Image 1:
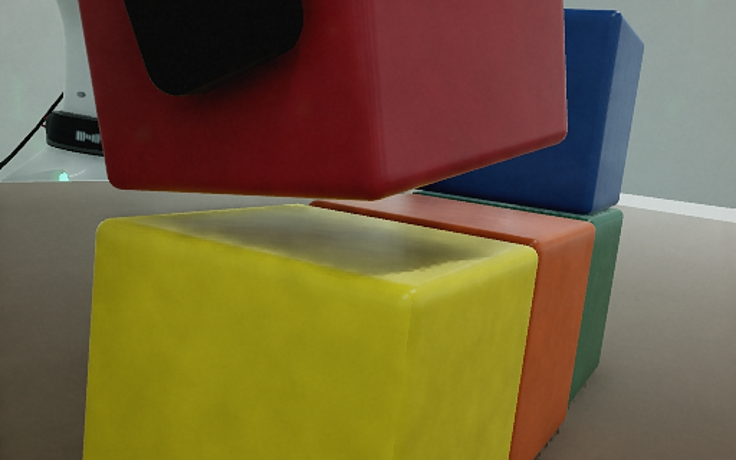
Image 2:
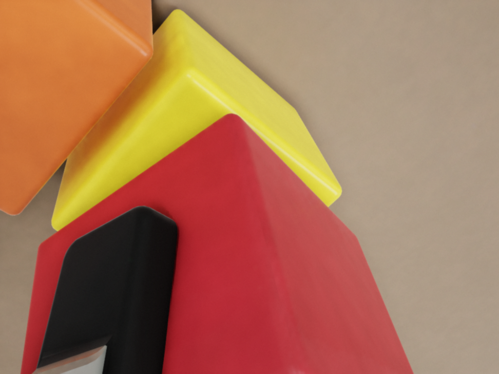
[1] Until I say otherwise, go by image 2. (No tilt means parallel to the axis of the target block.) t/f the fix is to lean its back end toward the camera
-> true
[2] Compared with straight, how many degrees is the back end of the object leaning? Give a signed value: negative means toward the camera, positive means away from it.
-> +12°
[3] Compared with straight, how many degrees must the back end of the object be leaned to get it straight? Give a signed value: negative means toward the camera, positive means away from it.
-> -12°
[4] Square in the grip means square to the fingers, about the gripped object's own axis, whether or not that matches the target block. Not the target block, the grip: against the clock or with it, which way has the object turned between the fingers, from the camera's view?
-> with
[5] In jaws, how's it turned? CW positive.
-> +6°
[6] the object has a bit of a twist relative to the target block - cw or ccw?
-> cw
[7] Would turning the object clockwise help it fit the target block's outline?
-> No.
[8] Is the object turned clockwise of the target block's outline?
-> Yes.
